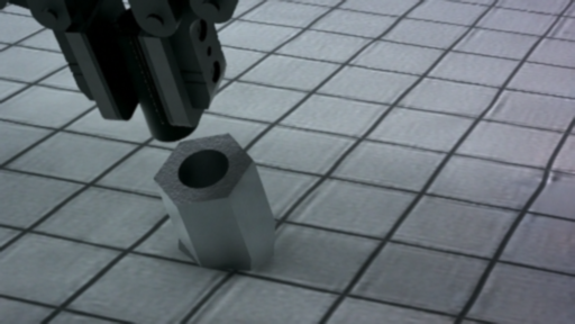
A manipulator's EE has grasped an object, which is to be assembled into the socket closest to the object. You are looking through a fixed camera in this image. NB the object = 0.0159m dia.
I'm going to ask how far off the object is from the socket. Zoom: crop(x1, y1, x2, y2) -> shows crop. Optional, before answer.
crop(40, 0, 350, 310)
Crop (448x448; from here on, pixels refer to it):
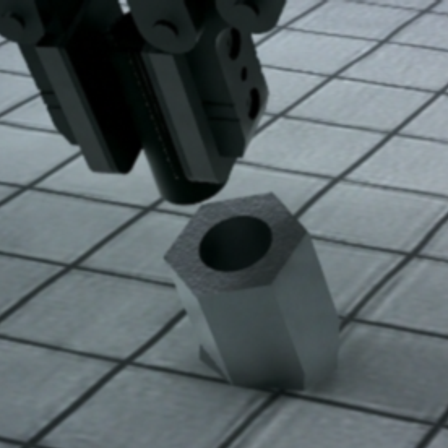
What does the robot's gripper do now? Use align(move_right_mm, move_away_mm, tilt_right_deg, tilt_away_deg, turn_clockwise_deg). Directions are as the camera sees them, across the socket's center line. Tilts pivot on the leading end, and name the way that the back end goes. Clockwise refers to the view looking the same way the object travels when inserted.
align(3.3, 1.6, -1, -1, 0)
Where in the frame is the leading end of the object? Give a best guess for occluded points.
(193, 179)
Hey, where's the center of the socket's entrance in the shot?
(235, 243)
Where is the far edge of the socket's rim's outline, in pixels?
(225, 219)
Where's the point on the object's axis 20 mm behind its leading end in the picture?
(167, 109)
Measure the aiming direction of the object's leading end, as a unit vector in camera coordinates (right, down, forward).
[0.21, 0.69, 0.69]
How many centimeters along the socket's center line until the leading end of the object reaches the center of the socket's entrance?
2.34 cm
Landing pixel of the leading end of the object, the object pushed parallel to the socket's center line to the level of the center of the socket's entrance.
(223, 253)
